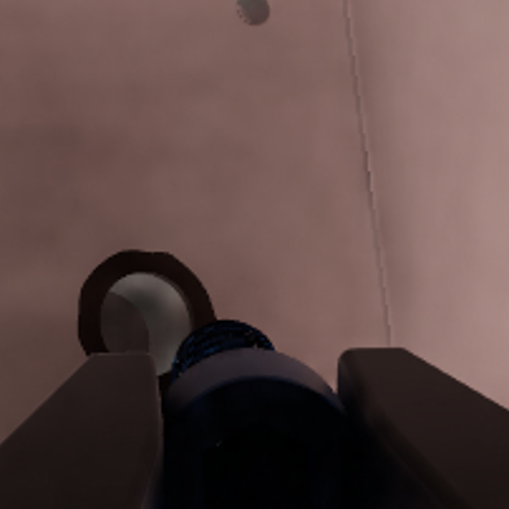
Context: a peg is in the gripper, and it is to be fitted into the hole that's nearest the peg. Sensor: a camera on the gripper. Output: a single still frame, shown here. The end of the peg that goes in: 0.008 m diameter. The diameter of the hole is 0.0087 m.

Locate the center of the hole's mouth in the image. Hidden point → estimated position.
(147, 323)
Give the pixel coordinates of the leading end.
(225, 372)
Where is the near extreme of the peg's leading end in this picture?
(171, 384)
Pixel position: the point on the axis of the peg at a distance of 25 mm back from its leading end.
(255, 470)
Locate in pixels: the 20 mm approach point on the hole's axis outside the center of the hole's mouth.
(252, 283)
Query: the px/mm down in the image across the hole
11.9
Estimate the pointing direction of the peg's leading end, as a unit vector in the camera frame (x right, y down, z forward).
[-0.02, -0.02, 1.00]
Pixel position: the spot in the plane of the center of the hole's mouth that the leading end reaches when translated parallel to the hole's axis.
(121, 403)
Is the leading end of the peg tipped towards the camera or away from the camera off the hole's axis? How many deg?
away, 27°
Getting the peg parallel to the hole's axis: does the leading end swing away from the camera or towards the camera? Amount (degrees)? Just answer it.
towards, 27°
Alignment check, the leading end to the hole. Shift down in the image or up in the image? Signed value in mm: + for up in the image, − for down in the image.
5.5
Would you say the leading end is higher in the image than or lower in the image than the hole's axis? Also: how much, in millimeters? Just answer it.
lower, 5.5 mm
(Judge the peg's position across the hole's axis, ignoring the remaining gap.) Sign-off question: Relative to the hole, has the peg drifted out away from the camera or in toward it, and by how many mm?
In toward the camera, 4.6 mm
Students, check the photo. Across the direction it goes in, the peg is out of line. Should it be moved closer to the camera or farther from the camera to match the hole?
Farther
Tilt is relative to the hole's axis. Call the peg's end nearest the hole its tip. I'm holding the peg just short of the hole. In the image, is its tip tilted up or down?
Up
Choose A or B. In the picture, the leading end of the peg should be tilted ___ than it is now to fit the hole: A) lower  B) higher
A
